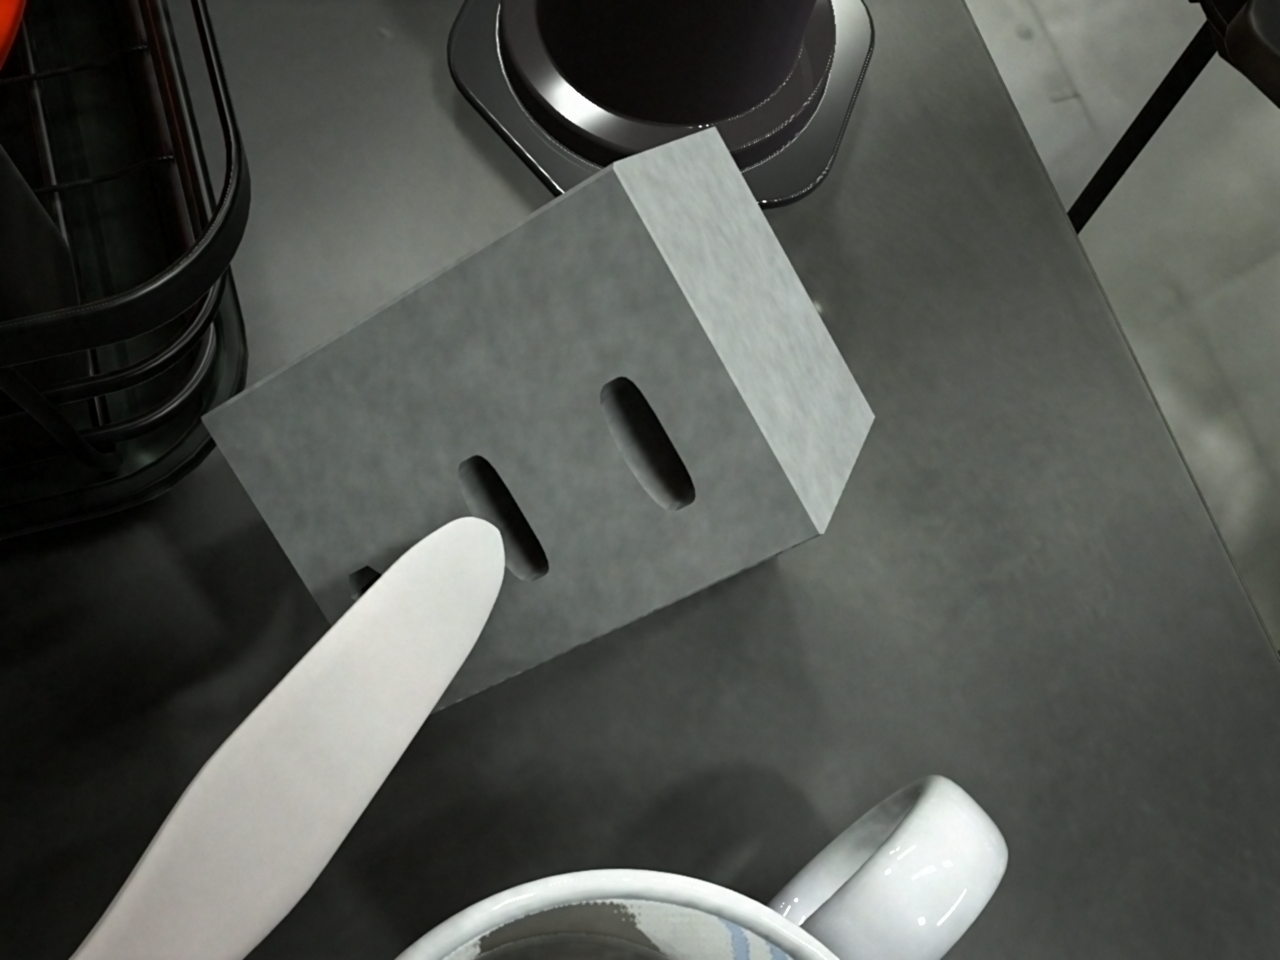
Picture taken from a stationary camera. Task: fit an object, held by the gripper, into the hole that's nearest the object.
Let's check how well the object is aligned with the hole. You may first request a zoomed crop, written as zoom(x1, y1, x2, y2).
zoom(260, 290, 670, 700)
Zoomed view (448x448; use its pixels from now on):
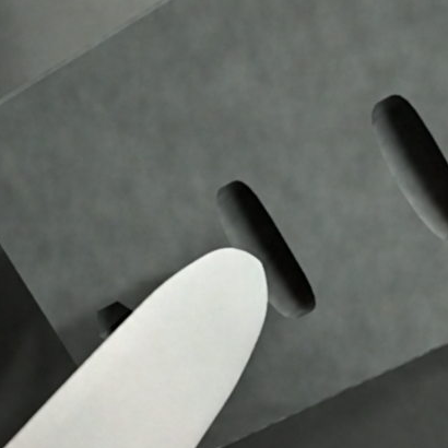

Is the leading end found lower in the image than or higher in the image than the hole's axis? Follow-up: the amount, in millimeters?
higher, 4.4 mm

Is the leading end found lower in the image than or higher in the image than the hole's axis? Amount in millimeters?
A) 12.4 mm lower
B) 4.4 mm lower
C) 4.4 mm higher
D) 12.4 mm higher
C

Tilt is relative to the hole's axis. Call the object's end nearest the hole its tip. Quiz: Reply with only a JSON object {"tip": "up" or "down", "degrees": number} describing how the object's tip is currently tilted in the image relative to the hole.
{"tip": "up", "degrees": 5}

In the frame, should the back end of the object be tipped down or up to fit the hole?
up

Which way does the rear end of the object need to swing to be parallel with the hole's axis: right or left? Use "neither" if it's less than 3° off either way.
neither

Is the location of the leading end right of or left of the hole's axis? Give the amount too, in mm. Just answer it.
right, 5.3 mm

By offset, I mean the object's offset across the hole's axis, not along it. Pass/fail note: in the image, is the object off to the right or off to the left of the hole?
Off to the right

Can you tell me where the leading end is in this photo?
[254, 265]

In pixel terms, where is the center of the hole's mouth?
[262, 251]

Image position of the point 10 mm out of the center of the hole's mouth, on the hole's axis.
[233, 279]

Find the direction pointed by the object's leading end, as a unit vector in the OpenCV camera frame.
[0.24, -0.39, 0.89]

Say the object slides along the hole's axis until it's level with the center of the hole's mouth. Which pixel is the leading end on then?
[300, 223]

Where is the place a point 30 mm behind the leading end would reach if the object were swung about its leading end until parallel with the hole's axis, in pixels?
[145, 369]
